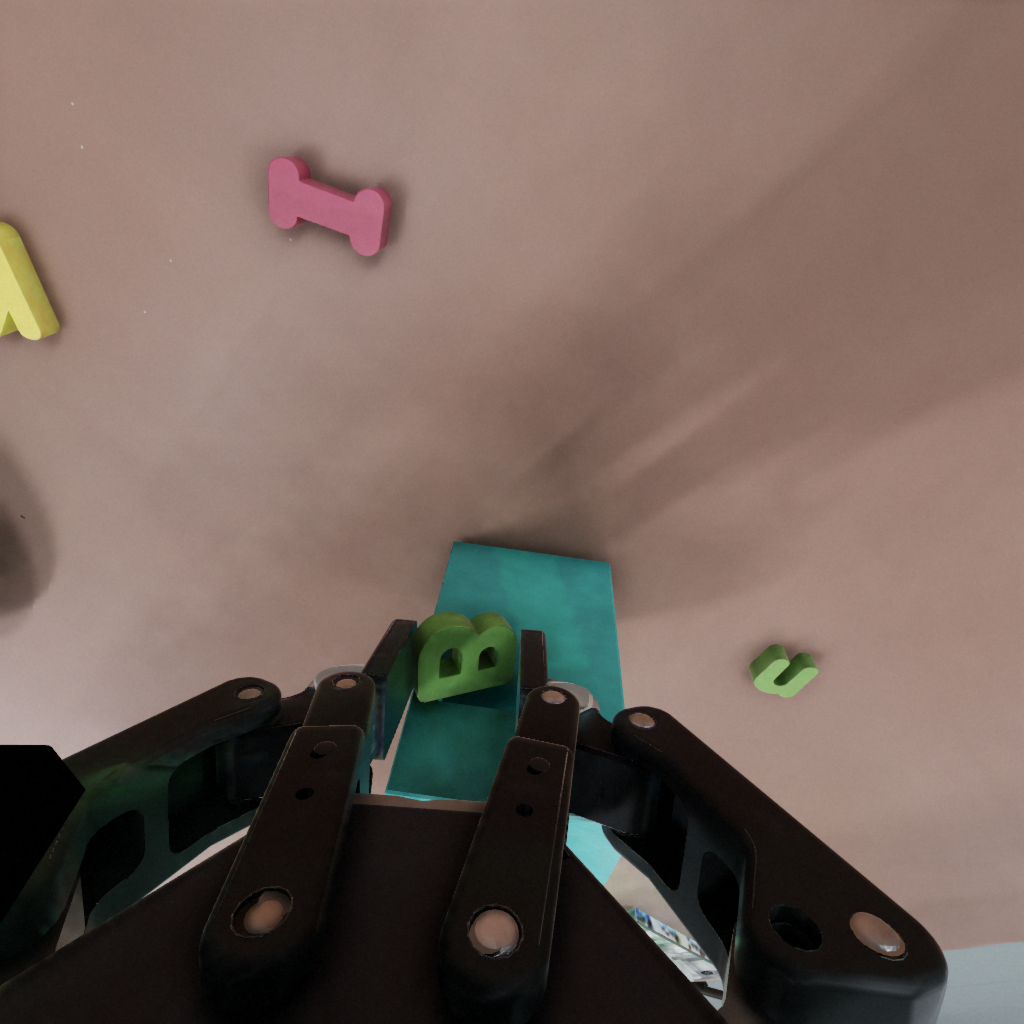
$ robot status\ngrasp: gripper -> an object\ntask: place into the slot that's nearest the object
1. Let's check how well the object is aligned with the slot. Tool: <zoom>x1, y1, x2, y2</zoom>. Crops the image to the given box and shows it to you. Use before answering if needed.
<zoom>340, 480, 660, 800</zoom>
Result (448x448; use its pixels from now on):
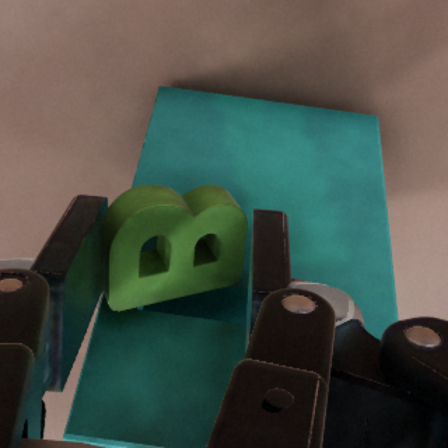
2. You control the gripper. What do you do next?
Tilt the object's rear end 15.0 degrees towards the camera, pivoting on its leading end. Twist it 28.4 degrees clockwise, as seen from its rear end. Shift the object 9 mm right. Then push it straight in.
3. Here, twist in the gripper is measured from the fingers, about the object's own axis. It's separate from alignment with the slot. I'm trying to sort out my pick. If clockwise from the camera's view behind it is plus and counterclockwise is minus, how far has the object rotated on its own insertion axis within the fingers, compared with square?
-26.7°
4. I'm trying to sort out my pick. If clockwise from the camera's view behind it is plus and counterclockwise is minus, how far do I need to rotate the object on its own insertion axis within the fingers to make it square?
26.7°
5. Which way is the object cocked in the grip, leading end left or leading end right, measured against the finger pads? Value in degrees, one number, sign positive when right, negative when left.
-2.4
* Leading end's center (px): (171, 286)
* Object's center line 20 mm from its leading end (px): (178, 210)
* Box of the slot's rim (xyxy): [136, 274, 283, 329]
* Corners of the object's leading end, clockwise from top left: (99, 288), (225, 261), (239, 284), (110, 314)
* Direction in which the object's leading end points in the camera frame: [-0.11, 0.92, 0.37]
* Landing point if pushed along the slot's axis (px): (170, 296)
